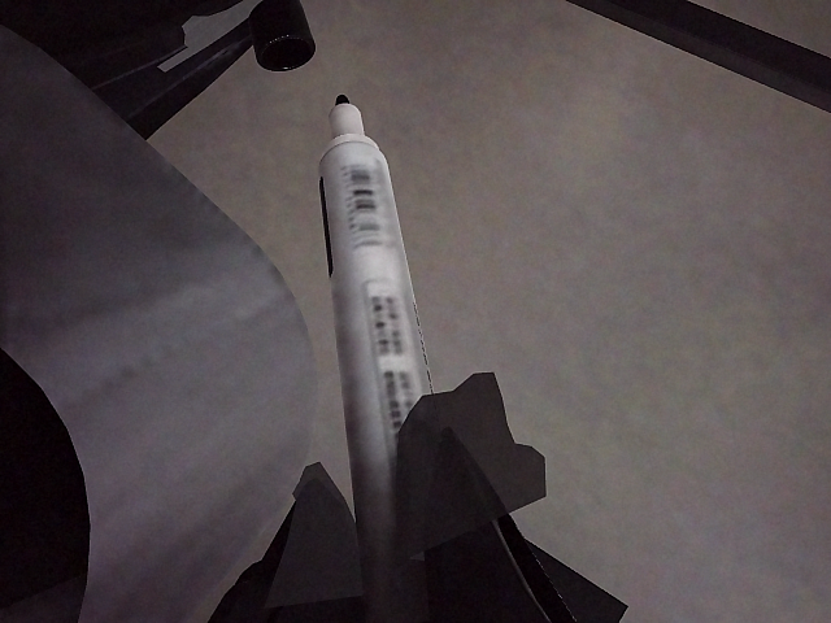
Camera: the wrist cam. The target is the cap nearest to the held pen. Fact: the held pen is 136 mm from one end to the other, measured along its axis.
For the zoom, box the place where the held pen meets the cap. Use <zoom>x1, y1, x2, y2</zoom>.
<zoom>200, 0, 460, 260</zoom>
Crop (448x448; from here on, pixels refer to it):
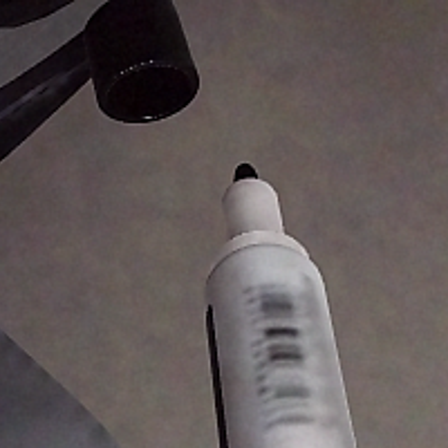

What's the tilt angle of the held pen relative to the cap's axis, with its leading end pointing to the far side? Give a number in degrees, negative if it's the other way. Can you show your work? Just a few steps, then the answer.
If it were straight, the held pen would be seen about 61° from end-on
It's seen about 34° from end-on
Its back end leans 61 - 34 = 27° to the near side, so its leading end points to the far side
Answer: 27

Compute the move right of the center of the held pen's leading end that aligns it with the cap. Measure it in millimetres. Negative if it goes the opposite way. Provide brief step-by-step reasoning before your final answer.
Leading end at (244, 167), cap at (149, 94)
Gap along the axis ≈ 14.6 mm
Pushed straight in, it lands at (216, 75)
Its miss has a component of 69.8 px right
Scale that way ≈ 7.28 px/mm
Offset = 69.8 / 7.28 = 9.6 mm
Answer: -9.6

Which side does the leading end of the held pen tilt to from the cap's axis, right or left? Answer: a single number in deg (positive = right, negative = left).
5
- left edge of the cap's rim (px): (108, 105)
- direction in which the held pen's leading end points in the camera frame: [-0.14, -0.73, 0.67]
